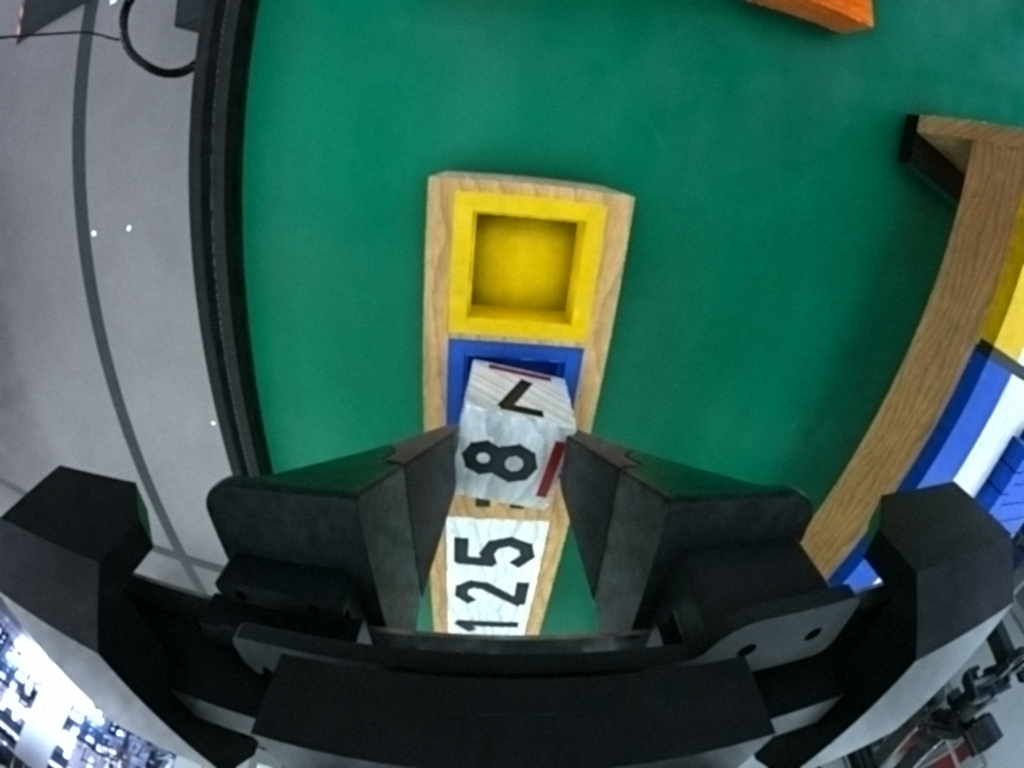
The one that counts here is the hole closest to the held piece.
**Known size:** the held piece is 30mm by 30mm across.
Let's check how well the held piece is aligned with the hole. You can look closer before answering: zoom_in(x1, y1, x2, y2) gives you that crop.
zoom_in(380, 280, 590, 490)
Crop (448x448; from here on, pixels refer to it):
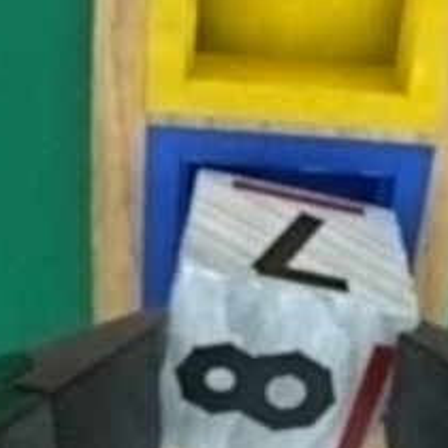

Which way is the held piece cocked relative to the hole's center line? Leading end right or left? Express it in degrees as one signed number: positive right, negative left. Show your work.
Leading end at (274,274)
30 mm back along its center line: (274,390)
If it were straight, that would be at (279,398)
The difference has a component of 4.8 px left
At about 7.76 px/mm, that's 4.8 / 7.76 = 0.6 mm
Its back end leans asin(0.6 / 30) = 1° that way, so its leading end points right
Answer: 1

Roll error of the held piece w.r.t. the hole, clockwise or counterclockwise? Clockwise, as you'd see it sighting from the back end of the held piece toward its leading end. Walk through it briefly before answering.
Across its leading end, its midline runs from (180,254) to (367,294)
Matched to the hole, that would run from (178,267) to (370,281)
So it's rolled about 9° clockwise
Answer: clockwise

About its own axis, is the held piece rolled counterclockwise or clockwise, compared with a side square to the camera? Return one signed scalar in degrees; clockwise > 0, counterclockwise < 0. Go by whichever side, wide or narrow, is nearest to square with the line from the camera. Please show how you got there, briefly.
Across its leading end, its midline runs from (180,254) to (367,294)
Square to the camera, that would run from (178,274) to (370,274)
So it's rolled about 14° clockwise
Answer: 14

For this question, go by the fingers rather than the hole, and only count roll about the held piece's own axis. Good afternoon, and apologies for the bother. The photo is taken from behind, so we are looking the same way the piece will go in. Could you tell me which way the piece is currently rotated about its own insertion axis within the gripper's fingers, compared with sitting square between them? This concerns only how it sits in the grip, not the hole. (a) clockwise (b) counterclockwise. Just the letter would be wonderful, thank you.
a

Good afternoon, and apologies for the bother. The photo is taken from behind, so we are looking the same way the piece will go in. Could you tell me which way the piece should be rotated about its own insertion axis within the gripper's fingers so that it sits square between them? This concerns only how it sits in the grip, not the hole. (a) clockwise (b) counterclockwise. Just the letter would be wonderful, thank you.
b

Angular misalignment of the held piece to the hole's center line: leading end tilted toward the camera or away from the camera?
away
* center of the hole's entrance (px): (279,259)
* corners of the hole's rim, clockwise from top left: (182,162), (393,176), (365,345), (175,335)
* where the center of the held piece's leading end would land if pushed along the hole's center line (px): (274,258)
